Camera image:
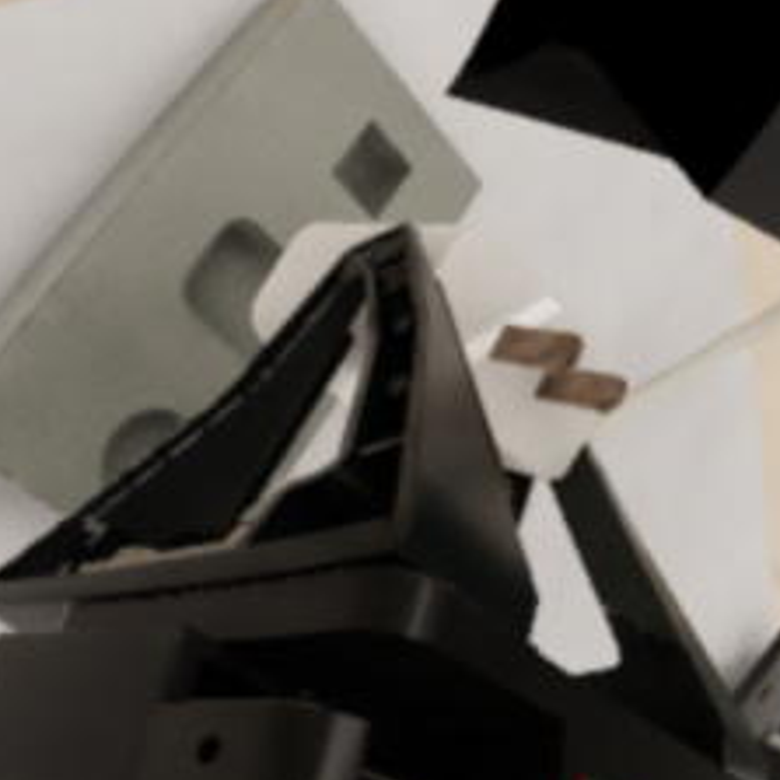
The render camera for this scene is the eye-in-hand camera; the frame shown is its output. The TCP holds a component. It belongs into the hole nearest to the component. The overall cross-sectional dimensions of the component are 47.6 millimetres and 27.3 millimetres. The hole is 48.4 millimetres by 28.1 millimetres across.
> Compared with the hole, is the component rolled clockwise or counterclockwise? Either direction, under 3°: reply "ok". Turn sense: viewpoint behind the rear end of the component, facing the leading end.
counterclockwise

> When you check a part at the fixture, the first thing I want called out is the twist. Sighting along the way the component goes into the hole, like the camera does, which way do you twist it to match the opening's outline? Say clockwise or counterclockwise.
clockwise

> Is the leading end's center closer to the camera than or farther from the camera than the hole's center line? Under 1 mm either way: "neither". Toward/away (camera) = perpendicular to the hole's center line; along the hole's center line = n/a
closer

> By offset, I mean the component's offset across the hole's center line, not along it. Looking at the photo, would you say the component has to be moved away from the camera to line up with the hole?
Yes

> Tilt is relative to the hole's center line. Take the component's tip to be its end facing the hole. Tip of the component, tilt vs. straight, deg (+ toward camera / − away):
-3°

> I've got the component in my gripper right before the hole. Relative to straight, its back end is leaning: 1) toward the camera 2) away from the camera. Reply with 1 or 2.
1

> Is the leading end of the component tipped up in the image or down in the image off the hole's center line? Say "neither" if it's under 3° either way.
neither

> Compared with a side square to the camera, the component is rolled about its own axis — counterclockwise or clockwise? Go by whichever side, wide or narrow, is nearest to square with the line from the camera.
clockwise

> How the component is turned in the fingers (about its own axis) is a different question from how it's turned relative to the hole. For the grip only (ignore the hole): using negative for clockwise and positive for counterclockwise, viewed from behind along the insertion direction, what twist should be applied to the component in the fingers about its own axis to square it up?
-5°

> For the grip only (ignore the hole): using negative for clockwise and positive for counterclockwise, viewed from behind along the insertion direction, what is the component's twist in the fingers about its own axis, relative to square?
5°
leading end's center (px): (352, 330)
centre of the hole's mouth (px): (269, 310)
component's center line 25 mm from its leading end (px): (429, 345)
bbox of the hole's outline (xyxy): [170, 205, 357, 407]
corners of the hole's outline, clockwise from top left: (240, 205), (357, 324), (298, 407), (170, 293)
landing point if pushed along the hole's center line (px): (243, 303)
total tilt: 3°
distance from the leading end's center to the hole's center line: 7.8 mm
